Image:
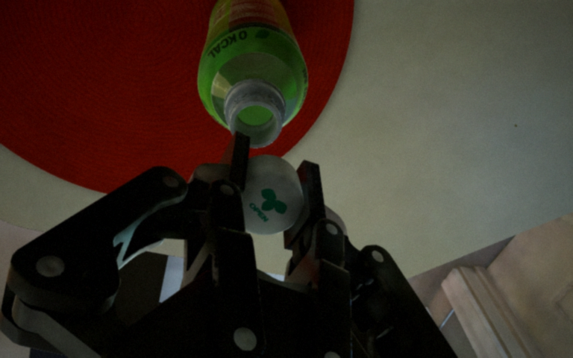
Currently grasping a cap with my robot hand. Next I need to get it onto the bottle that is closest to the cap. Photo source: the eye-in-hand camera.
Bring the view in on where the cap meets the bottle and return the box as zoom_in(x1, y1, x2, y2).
zoom_in(170, 70, 330, 230)
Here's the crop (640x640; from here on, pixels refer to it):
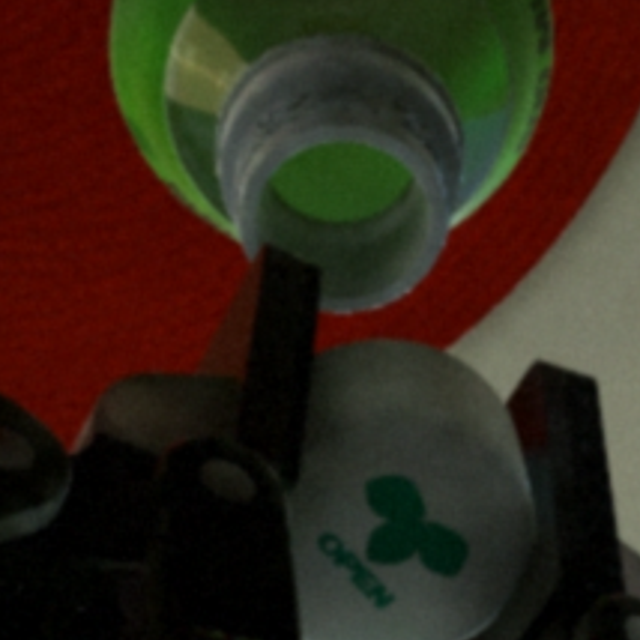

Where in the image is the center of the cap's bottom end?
(378, 460)

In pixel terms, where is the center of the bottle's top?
(343, 221)

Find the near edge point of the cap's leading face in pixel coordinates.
(369, 334)

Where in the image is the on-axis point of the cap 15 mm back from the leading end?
(388, 534)

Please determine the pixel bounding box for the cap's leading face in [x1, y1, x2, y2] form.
[238, 334, 517, 577]

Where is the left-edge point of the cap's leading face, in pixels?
(238, 472)

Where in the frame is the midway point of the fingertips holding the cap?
(390, 376)

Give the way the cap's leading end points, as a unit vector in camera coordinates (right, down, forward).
[-0.10, -0.48, 0.87]

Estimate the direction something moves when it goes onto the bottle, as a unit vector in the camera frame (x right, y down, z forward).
[-0.09, -0.53, 0.85]

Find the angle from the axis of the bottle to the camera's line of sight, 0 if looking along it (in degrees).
25°

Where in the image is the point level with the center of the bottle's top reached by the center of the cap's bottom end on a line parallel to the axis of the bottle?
(365, 298)

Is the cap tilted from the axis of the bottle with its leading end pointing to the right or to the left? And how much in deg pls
left, 1°

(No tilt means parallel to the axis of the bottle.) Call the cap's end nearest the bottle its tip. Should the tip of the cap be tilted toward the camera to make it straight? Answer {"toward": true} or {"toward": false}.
{"toward": true}

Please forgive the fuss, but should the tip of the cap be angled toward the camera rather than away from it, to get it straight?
Yes

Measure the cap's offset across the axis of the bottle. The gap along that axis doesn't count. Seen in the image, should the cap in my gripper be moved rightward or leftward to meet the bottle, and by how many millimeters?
Leftward, 2 mm

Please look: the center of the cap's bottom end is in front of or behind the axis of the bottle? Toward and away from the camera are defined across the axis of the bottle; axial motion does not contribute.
behind
